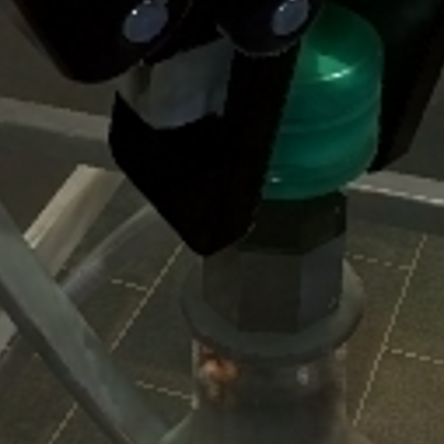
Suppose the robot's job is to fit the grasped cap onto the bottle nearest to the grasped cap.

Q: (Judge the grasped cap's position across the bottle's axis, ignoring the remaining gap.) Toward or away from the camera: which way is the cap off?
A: Away from the camera
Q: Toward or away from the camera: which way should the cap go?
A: Toward the camera
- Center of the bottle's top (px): x=277, y=209
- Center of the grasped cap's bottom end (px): x=281, y=143
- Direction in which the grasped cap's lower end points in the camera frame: [-0.07, 0.88, 0.46]
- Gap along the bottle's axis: 9.7 mm
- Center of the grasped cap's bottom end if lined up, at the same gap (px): x=279, y=150
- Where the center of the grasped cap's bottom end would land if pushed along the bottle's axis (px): x=279, y=201
